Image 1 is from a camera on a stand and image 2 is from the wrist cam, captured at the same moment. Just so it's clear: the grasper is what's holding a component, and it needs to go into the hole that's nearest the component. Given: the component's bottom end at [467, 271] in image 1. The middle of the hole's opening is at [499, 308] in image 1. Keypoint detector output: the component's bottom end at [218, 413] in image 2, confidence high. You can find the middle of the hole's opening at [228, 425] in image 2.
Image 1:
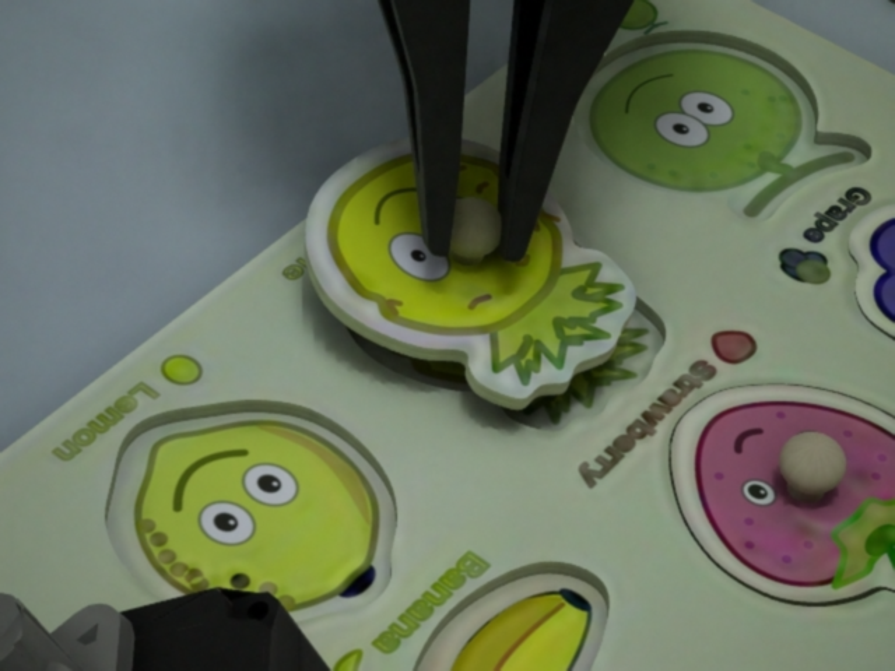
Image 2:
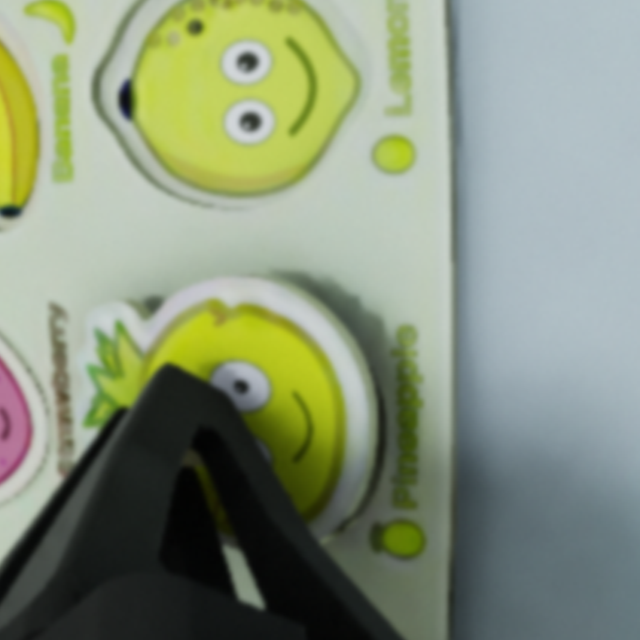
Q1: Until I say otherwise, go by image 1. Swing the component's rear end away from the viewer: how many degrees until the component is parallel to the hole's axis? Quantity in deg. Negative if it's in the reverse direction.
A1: 6
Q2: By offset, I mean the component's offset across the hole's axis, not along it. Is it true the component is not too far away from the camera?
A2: Yes
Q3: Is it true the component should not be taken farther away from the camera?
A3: No
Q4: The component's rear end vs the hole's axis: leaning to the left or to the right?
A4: Right
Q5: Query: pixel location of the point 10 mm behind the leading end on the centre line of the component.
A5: [474, 239]
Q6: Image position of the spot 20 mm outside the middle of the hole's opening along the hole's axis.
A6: [506, 236]
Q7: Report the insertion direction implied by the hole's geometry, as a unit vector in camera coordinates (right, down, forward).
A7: [-0.04, 0.67, 0.74]
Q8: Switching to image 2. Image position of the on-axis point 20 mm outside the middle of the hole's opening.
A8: [184, 455]
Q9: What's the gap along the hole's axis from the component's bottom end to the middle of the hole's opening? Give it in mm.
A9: 13 mm
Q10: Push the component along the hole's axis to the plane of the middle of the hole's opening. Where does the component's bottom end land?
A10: [244, 396]
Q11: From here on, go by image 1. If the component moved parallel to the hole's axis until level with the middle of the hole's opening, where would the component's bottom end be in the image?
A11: [464, 316]
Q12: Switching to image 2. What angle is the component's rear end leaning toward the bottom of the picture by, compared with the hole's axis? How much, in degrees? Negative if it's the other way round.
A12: -2
